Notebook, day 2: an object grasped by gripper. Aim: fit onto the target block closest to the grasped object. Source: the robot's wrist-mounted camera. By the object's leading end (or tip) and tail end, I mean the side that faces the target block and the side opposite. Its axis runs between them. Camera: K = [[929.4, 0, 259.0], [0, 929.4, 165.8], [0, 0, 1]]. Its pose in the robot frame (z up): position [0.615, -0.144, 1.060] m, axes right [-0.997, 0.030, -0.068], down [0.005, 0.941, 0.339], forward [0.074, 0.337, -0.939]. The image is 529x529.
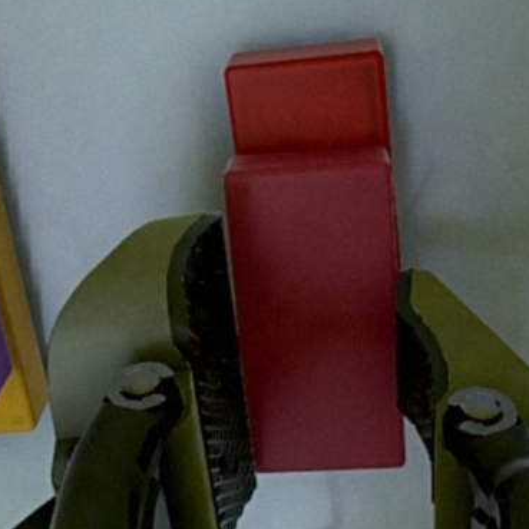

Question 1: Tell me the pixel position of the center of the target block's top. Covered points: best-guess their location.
[319, 212]
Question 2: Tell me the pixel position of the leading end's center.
[317, 299]
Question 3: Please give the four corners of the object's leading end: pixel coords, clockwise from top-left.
[228, 154], [386, 143], [401, 433], [255, 439]
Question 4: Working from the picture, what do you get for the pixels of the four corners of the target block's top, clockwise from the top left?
[220, 67], [385, 49], [408, 344], [261, 355]
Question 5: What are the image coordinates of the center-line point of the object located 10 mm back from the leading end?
[317, 320]
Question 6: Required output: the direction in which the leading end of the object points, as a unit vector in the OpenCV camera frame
[0.06, -0.26, 0.96]
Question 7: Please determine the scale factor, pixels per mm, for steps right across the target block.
5.3
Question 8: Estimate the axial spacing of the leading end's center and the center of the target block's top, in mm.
3
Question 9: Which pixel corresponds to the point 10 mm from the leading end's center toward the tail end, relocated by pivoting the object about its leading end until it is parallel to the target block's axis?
[317, 324]
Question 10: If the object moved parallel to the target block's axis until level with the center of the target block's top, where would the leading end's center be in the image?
[318, 290]
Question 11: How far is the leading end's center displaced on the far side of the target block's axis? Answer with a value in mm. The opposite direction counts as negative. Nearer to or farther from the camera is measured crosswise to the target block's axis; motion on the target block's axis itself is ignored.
17
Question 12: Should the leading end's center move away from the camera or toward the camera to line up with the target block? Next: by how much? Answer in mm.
17 mm toward
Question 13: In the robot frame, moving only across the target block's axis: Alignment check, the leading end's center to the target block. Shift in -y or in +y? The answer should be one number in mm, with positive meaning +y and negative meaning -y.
-17
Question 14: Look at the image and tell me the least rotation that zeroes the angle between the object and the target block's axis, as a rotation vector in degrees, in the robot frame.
[-5, 0, 0]
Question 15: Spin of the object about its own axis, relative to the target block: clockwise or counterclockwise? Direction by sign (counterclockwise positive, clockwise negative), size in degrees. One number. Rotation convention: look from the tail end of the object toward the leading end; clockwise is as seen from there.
-2.0
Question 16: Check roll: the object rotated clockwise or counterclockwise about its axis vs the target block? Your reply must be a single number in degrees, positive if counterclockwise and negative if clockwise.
-2.0
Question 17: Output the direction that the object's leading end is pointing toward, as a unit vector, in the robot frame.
[0.01, 0.08, -1.00]
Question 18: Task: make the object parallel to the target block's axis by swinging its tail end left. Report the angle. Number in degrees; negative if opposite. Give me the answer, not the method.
0.2
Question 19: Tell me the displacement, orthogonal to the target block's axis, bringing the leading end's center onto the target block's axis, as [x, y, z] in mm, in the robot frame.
[-0.3, -16.7, 0.0]
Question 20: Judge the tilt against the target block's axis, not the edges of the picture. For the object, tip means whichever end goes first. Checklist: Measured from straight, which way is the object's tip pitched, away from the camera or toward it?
The tip is pitched 4.8° away from the camera.
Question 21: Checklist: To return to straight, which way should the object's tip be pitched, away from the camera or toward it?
The tip should be pitched 4.8° toward the camera.
